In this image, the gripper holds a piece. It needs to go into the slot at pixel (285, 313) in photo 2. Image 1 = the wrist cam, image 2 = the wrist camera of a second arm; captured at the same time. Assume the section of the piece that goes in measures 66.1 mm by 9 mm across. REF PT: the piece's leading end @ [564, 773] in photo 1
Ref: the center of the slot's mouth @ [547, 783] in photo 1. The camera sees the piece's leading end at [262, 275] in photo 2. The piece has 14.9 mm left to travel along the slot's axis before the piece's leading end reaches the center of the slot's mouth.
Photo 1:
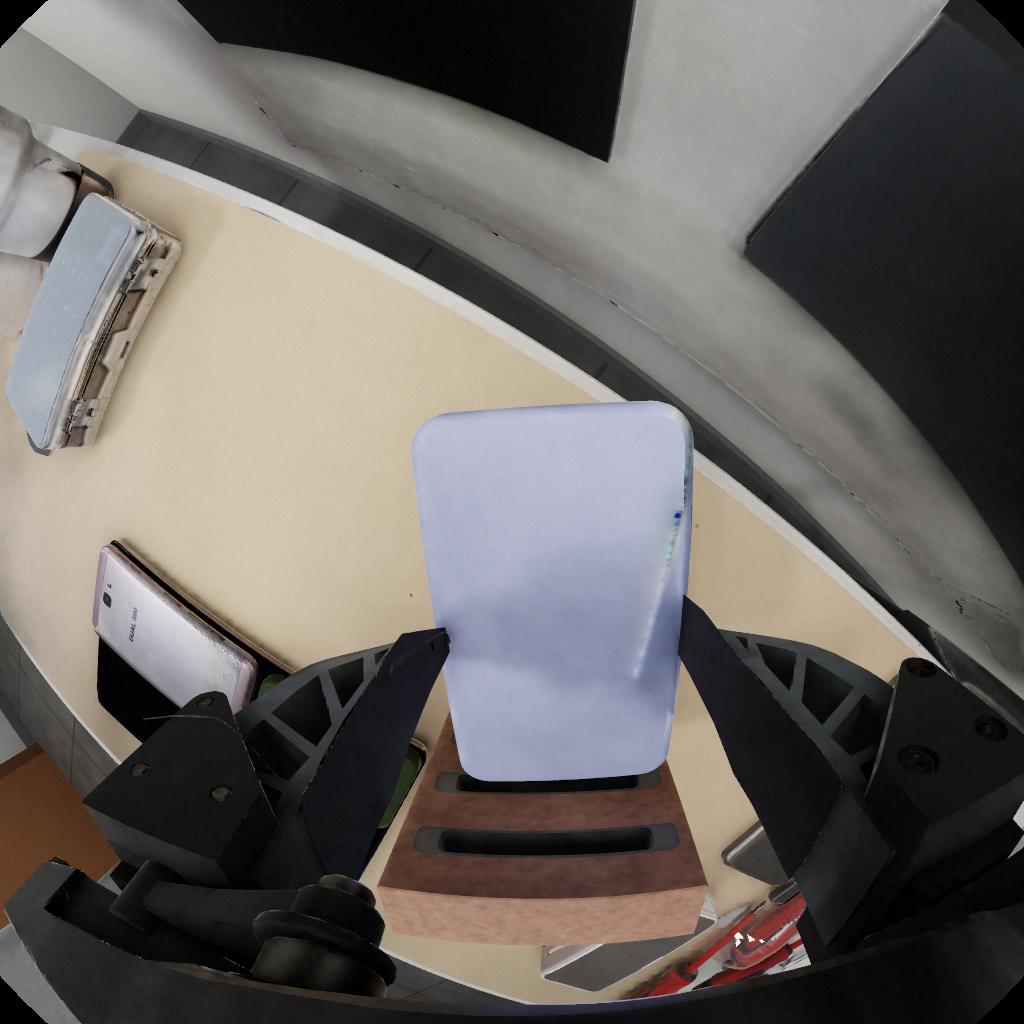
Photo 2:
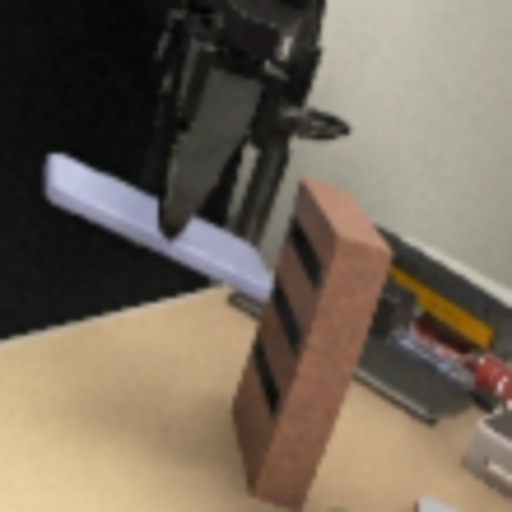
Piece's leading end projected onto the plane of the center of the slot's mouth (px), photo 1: [564, 805]
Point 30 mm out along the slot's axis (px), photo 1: [545, 716]
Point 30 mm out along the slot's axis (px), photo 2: [227, 296]
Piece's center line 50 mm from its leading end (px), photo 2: [170, 230]
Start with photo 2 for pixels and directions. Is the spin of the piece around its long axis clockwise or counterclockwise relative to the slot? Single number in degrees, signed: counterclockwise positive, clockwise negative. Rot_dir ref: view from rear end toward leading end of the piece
1.0
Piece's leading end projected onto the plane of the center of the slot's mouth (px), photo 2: [291, 284]
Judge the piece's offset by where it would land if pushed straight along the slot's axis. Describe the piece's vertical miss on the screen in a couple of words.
Too far up
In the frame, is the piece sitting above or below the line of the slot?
Above
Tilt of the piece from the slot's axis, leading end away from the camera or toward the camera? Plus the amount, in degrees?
Away, 2.9 degrees
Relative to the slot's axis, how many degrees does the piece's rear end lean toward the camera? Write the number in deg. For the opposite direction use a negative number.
2.9
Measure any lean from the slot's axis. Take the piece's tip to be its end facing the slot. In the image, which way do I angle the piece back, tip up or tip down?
Tip up
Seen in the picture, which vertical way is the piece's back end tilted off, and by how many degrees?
Up, 9.4°
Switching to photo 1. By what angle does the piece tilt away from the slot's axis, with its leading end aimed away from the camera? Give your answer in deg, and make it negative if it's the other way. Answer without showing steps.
9.9
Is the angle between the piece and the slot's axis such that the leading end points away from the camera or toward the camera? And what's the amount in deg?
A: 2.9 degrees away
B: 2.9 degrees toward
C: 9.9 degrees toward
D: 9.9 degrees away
D
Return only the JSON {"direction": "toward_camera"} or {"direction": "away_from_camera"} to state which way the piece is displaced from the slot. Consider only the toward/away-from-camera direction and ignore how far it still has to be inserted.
{"direction": "toward_camera"}
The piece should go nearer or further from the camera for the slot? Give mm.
Further, 12.8 mm.
